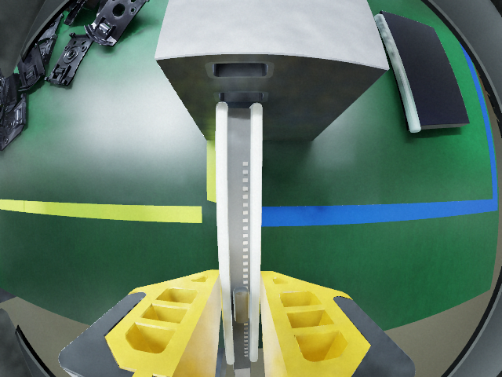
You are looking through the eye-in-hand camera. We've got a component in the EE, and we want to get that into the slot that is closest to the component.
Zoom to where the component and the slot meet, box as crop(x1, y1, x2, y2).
crop(110, 20, 370, 280)
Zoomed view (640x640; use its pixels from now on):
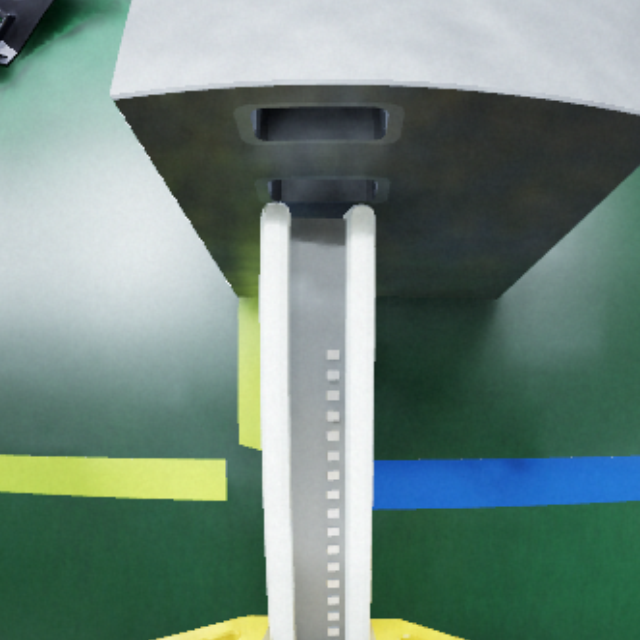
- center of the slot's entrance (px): (322, 190)
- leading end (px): (317, 205)
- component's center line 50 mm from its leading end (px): (317, 553)
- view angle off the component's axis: 79°
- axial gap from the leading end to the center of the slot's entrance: 4.8 mm
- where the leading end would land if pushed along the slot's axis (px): (317, 175)
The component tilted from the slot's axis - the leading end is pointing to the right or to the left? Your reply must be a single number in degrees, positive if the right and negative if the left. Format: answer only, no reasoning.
0
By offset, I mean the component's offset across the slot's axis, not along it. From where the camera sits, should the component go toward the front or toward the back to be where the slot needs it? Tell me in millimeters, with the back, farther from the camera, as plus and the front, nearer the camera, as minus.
+4.9 mm
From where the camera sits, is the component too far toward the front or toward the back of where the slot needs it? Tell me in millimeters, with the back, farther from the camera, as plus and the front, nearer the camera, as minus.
-4.9 mm
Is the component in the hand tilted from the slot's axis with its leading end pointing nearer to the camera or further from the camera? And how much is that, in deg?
nearer, 13°
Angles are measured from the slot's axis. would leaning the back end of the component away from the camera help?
no
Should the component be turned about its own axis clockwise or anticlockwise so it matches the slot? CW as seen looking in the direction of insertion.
anticlockwise
